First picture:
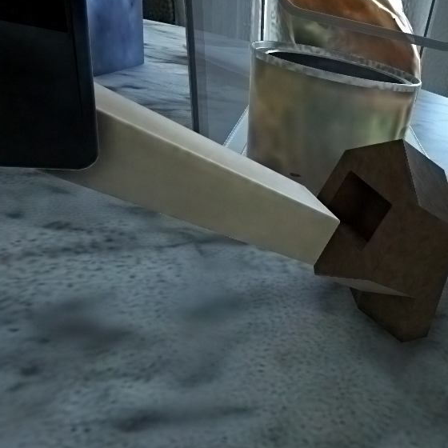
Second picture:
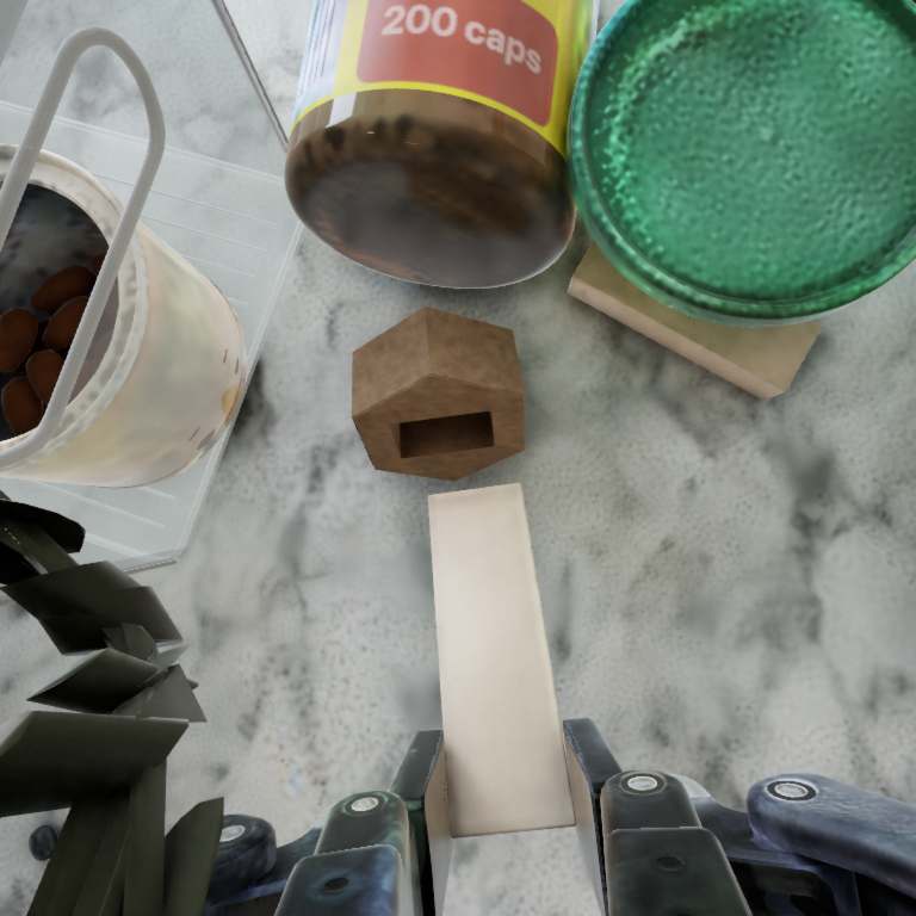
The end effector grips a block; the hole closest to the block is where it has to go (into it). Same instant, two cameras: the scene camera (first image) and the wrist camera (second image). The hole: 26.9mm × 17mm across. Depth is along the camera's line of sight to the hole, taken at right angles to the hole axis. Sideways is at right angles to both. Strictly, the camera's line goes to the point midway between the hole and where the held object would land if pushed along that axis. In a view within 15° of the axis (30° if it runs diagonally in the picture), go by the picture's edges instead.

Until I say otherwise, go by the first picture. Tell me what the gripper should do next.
Shift the block 10.1 mm toward the top of the picture and 4.4 mm further from the camera. Then slide it straight in.
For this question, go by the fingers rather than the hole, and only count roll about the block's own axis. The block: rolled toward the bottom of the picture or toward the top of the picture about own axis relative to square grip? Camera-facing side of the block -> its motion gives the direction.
Up
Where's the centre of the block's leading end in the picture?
[309, 224]
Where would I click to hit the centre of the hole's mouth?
[355, 209]
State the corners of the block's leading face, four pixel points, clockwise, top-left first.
[304, 185], [341, 221], [314, 266], [281, 226]
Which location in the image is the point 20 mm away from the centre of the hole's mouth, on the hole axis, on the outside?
[305, 183]
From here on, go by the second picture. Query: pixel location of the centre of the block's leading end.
[476, 500]
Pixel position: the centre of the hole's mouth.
[444, 435]
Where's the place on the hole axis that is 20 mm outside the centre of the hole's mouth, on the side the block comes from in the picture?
[449, 500]
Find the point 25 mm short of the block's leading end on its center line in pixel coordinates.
[486, 590]
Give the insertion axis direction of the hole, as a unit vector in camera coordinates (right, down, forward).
[-0.09, -0.84, 0.54]
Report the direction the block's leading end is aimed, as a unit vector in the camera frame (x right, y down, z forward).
[-0.09, -0.85, 0.53]
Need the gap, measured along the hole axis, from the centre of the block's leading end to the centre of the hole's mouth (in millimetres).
16.3 mm
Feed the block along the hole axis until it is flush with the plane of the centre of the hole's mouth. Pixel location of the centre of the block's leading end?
[470, 450]
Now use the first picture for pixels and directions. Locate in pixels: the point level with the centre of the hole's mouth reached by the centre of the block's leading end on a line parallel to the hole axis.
[349, 242]
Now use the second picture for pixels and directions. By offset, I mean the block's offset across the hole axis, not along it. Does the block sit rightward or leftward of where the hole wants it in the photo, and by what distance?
Rightward, 6.9 mm
